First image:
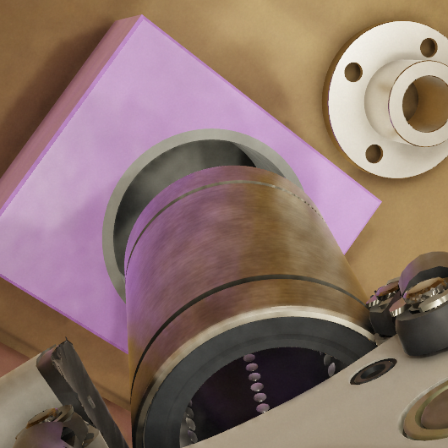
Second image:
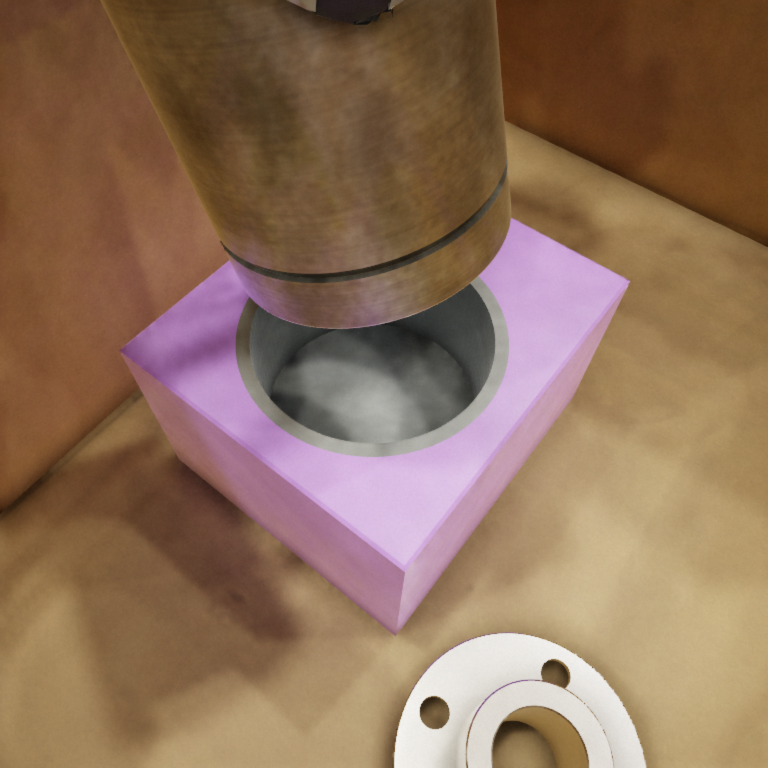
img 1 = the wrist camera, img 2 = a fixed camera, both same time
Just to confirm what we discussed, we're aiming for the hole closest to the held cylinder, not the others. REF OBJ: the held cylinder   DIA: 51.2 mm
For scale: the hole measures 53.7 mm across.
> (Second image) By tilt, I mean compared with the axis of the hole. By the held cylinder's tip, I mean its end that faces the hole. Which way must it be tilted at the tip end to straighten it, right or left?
left
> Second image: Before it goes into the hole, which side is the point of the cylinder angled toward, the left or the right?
It's angled toward the right.
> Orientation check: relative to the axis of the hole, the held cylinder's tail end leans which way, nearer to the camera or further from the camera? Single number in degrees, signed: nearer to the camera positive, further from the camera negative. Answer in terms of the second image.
-7
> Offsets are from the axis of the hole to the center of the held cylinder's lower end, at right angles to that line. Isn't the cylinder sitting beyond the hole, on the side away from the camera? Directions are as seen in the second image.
Yes
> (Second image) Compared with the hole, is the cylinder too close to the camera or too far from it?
Too far
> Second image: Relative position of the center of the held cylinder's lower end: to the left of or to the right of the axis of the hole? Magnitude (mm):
0.6 mm left
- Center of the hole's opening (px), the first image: (210, 235)
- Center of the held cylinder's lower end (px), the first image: (229, 261)
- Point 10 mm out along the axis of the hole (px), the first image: (219, 242)
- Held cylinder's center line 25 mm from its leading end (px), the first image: (243, 310)
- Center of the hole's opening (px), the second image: (372, 333)
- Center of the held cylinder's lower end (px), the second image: (370, 229)
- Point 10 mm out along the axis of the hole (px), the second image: (373, 305)
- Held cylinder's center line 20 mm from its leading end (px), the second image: (343, 130)
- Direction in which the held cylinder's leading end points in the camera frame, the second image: [0.21, 0.62, 0.76]
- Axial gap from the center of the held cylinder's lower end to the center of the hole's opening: 29.5 mm
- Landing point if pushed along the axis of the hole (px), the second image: (370, 325)
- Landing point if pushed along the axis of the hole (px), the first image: (202, 238)
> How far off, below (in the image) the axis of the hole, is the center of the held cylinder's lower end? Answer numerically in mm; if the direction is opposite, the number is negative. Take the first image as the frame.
0.6
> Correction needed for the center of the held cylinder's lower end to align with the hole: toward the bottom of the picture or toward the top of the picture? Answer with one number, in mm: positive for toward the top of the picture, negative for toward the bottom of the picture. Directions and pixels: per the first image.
0.6
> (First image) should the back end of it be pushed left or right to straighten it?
right
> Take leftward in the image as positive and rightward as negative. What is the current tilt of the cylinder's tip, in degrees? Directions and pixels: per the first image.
-7°
